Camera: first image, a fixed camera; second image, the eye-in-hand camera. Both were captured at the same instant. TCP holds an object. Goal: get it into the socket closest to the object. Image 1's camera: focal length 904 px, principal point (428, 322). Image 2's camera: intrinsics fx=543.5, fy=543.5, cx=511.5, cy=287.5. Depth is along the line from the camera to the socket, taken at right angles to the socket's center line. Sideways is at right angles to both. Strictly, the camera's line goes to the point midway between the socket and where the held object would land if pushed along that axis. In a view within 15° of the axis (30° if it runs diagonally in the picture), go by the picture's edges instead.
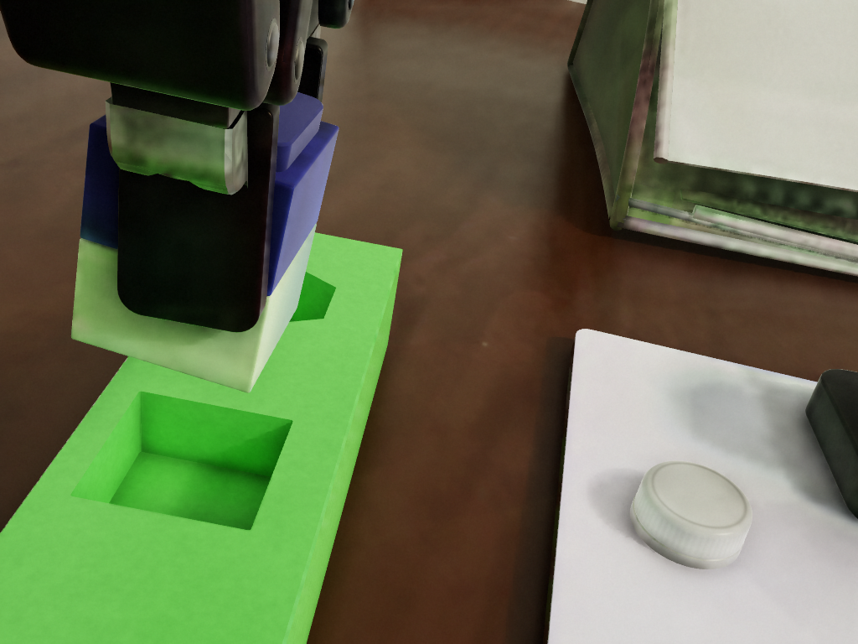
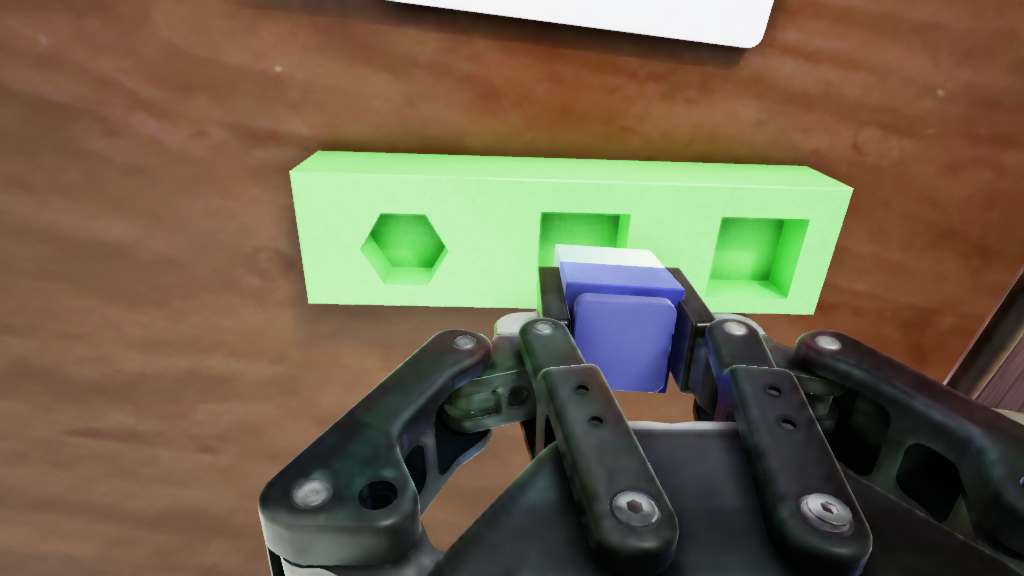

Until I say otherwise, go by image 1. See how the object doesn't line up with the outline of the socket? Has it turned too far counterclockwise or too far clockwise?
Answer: clockwise
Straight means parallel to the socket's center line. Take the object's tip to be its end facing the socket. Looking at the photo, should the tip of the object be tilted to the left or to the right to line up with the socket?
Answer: To the right.
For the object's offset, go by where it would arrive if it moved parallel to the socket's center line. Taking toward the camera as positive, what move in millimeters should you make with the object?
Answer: -1 mm
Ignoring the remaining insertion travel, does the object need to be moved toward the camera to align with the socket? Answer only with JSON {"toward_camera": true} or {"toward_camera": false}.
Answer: {"toward_camera": false}
